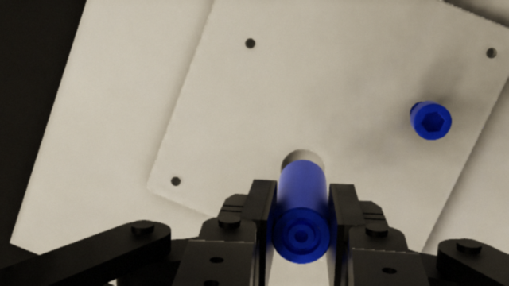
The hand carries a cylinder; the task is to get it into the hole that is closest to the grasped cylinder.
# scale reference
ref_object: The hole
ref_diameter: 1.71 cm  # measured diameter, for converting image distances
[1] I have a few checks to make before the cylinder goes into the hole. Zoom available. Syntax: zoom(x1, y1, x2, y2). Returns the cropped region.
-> zoom(200, 106, 380, 286)
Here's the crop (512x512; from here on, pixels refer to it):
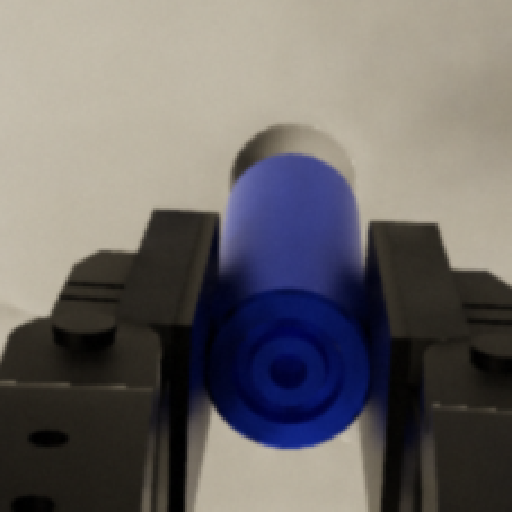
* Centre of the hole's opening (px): (293, 185)
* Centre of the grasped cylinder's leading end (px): (291, 216)
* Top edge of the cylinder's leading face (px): (293, 152)
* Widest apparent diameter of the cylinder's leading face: 133 px
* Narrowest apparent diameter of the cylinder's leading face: 126 px
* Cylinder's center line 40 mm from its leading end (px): (288, 336)
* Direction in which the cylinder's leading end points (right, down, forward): [0.08, -0.23, 0.97]
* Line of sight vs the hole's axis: 15°

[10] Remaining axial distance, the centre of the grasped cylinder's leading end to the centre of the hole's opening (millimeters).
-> Hard to tell when looking along the axis: roughly 21 to 45 mm. A side view would help.
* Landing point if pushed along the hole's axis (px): (293, 164)
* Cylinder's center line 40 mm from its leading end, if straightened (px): (289, 326)

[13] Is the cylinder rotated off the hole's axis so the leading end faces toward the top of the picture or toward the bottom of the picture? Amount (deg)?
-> Up, 1°

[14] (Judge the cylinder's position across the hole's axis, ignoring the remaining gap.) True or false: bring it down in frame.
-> True

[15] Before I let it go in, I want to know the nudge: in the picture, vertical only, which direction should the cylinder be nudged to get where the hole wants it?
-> Down
